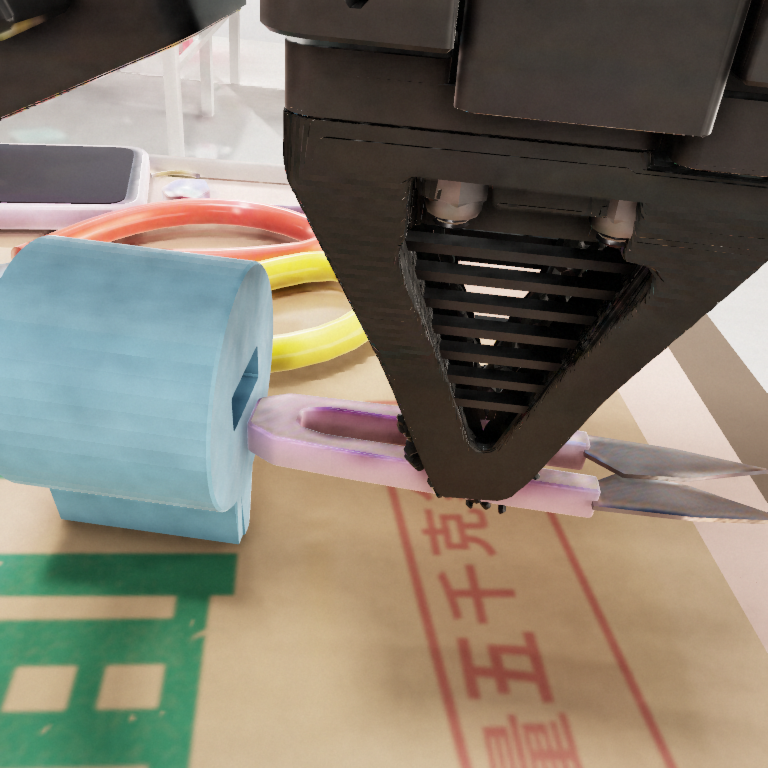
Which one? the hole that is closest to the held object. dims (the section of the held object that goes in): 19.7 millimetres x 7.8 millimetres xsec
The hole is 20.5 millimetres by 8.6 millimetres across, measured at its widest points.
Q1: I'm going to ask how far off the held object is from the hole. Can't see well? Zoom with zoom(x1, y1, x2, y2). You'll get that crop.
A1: zoom(140, 280, 430, 570)
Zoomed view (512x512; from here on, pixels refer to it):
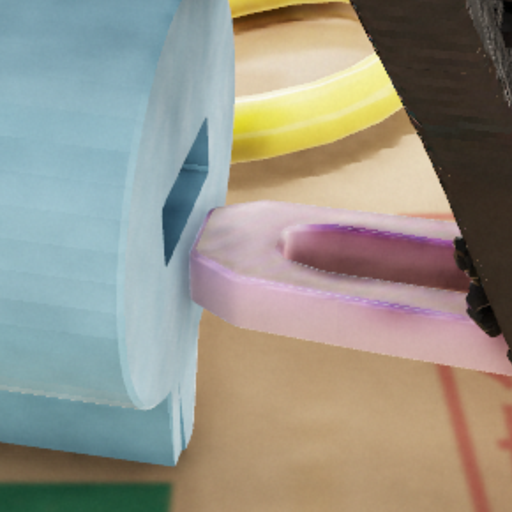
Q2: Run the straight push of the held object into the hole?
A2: No. Roll the held object 2.4° counterclockwise, as seen from its rear end. Move the held object 7.1 mm up in the image and 9.3 mm toward the camera. Then guide it straight in.
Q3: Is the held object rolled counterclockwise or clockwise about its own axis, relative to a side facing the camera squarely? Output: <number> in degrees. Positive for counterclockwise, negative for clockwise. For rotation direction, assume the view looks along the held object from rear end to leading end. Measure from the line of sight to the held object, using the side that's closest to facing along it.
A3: +35.2
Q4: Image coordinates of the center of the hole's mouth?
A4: (187, 189)
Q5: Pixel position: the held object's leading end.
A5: (197, 253)
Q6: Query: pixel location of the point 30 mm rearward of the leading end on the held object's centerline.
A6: (453, 290)
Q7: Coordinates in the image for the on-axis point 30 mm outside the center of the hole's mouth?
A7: (458, 225)
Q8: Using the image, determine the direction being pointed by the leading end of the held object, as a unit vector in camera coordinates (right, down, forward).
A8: [-0.99, -0.14, 0.02]
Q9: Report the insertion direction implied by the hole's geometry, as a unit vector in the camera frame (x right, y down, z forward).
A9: [-0.99, -0.13, 0.04]
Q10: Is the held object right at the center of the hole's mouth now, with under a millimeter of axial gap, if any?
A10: Yes
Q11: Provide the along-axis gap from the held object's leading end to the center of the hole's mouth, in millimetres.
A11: 0.4 mm
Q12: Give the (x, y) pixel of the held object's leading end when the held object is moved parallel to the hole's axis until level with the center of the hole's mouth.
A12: (194, 253)
